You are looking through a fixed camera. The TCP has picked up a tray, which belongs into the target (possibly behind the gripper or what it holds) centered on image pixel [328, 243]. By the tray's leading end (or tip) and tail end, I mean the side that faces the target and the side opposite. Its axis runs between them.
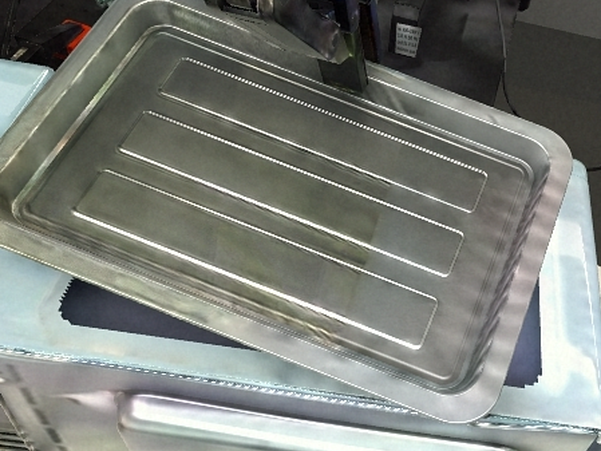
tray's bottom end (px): (291,191)
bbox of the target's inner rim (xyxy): [50, 121, 542, 394]
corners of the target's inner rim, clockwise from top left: (155,121), (535,182), (542,394), (50,325)
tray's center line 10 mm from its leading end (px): (290,179)
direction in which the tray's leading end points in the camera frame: [-0.13, 0.42, 0.90]
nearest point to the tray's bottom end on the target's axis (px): (330,188)
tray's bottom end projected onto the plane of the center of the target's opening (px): (292,246)
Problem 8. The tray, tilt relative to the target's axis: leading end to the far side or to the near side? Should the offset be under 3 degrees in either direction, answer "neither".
far side
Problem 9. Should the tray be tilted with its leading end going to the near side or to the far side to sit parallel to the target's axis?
near side
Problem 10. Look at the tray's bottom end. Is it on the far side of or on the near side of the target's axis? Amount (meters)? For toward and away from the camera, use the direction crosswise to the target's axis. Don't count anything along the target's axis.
0.002 m to the near side
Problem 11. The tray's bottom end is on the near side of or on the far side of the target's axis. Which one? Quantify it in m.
0.002 m to the near side
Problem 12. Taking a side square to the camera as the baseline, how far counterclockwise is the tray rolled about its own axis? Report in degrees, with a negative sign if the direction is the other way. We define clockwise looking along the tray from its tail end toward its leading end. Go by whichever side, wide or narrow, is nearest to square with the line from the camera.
-29
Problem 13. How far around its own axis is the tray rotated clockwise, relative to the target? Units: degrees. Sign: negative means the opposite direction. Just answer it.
14
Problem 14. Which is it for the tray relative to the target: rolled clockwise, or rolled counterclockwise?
clockwise
